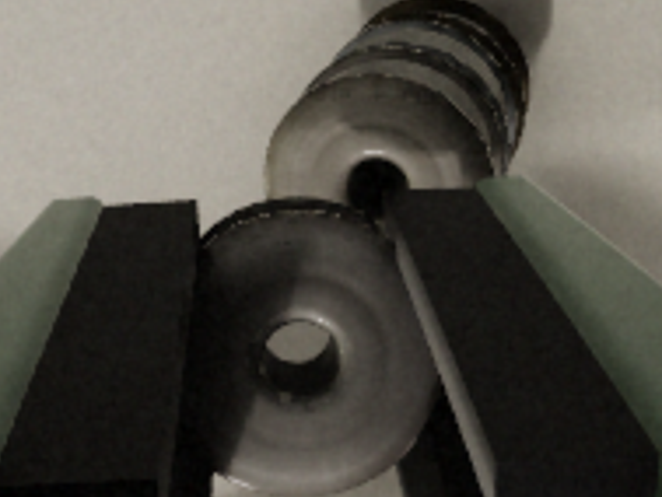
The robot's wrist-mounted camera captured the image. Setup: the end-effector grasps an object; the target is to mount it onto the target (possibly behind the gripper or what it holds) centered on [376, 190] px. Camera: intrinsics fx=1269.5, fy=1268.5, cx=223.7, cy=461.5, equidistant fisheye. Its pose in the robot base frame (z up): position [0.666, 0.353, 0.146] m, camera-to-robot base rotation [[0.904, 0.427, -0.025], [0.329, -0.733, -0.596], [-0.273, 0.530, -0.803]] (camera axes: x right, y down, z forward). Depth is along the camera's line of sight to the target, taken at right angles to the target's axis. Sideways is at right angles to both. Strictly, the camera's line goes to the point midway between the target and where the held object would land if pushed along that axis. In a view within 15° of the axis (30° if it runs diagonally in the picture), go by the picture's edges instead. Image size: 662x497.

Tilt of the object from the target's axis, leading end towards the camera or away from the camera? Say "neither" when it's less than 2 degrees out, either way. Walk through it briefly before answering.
Leading end at [296, 327]
10 mm back along its center line: [300, 355]
If it were straight, that would be at [266, 385]
The difference has a component of 38.0 px towards the camera
At about 11.26 px/mm, that's 38.0 / 11.26 = 3.4 mm
Its rear end leans asin(3.4 / 10) = 20° that way, so its leading end points away from the camera
Final answer: Away

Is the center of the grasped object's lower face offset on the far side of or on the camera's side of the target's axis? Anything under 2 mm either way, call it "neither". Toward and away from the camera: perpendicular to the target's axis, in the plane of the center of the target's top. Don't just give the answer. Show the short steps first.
Leading end at [296, 327], target at [376, 190]
Gap along the axis ≈ 18.4 mm
Pushed straight on, it lands at [339, 242]
Its miss has a component of 63.5 px away from the camera
Scale that way ≈ 9.66 px/mm
Offset = 63.5 / 9.66 = 6.6 mm
Final answer: Far side

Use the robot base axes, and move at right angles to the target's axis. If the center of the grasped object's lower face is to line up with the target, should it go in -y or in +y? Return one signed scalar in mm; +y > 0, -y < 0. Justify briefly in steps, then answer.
Move right ≈ 0.9 mm, along [1.00, -0.03, 0.00]
Move away from the camera ≈ -6.6 mm, along [-0.03, -1.00, 0.00]
y: 0.9 × -0.03 + -6.6 × -1.0 = 6.6 mm
Final answer: +6.6

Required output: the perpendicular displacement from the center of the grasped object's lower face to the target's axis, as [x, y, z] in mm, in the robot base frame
[1.1, 6.5, 0.0]

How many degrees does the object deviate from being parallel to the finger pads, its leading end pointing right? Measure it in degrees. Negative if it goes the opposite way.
0

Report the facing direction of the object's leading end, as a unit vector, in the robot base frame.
[-0.13, -0.33, -0.93]

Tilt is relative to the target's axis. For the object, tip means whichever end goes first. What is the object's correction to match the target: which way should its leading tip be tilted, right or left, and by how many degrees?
Right, 7 degrees

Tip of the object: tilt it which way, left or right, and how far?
7° to the right
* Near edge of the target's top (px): [427, 88]
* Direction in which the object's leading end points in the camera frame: [0.03, -0.31, 0.95]
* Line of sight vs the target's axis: 23 degrees
